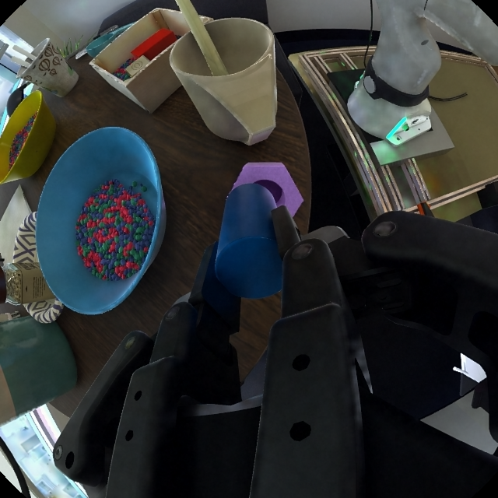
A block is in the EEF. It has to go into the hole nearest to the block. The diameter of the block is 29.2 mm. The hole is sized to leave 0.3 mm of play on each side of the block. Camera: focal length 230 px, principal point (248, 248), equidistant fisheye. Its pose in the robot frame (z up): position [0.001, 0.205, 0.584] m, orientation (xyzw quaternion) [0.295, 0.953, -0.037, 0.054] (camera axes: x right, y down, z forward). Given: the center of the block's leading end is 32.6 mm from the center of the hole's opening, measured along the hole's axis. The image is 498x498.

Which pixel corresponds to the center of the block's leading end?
(250, 206)
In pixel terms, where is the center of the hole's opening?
(264, 199)
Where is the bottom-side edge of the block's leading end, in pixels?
(250, 228)
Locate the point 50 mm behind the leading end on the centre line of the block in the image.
(253, 256)
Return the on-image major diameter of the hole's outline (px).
41 px
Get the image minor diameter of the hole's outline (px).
40 px
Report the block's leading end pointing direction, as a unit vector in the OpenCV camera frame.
[-0.02, -0.55, 0.83]
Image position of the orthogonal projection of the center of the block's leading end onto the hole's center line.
(264, 212)
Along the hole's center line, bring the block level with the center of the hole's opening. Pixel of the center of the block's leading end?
(253, 195)
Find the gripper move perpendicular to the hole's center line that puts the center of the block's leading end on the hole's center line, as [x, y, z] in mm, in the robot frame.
[-4.7, 7.1, -2.0]
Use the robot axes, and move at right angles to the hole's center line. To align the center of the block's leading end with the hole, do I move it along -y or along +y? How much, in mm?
+y, 7.1 mm
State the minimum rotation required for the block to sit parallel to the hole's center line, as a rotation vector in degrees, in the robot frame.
[10, -1, -2]
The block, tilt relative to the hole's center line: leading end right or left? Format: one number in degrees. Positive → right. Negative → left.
-6
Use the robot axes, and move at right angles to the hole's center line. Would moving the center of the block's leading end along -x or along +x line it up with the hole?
-x
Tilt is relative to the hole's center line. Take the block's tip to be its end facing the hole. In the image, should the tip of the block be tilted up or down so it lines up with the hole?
down
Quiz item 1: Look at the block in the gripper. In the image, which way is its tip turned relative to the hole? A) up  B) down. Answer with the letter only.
A
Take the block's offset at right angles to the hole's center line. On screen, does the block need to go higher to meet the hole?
No
